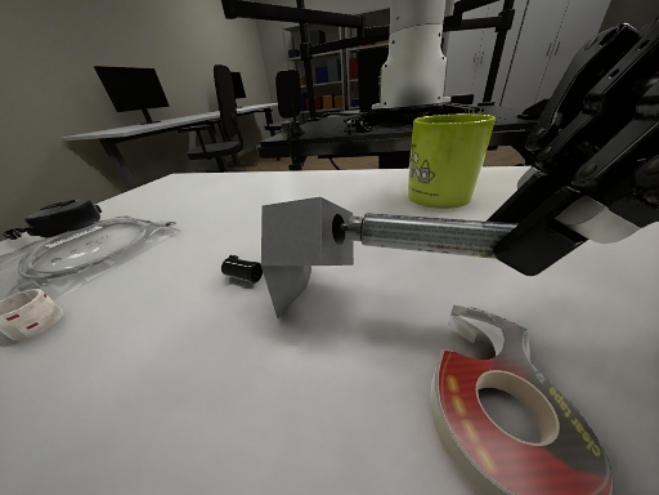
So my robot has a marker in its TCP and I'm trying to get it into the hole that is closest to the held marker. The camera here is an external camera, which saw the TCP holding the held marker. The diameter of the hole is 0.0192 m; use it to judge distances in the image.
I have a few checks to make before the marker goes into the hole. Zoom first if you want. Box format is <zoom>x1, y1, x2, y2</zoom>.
<zoom>290, 140, 450, 300</zoom>
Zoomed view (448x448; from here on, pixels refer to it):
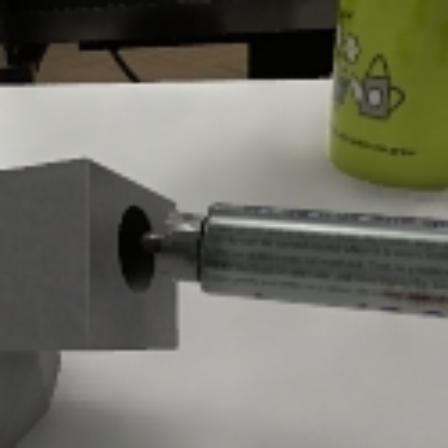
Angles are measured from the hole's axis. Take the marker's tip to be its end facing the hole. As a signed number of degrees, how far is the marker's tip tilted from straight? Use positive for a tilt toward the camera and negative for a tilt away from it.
+14°
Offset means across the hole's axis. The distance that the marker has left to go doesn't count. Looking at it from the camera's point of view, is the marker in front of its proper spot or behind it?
front
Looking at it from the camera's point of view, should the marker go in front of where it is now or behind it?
behind
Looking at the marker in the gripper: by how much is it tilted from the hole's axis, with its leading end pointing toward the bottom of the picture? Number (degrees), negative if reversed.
-9
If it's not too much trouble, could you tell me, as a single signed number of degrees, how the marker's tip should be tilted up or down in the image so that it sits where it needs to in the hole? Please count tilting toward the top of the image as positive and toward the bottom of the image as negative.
-9°
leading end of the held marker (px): [141, 241]
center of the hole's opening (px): [137, 249]
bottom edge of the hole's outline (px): [141, 294]
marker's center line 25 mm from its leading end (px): [262, 251]
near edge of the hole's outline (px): [118, 251]
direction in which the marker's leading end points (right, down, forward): [-0.97, -0.10, 0.22]
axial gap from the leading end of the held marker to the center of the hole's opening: 3.1 mm
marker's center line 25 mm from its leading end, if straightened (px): [259, 231]
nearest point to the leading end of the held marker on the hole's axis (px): [151, 248]
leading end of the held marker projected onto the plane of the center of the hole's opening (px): [127, 242]
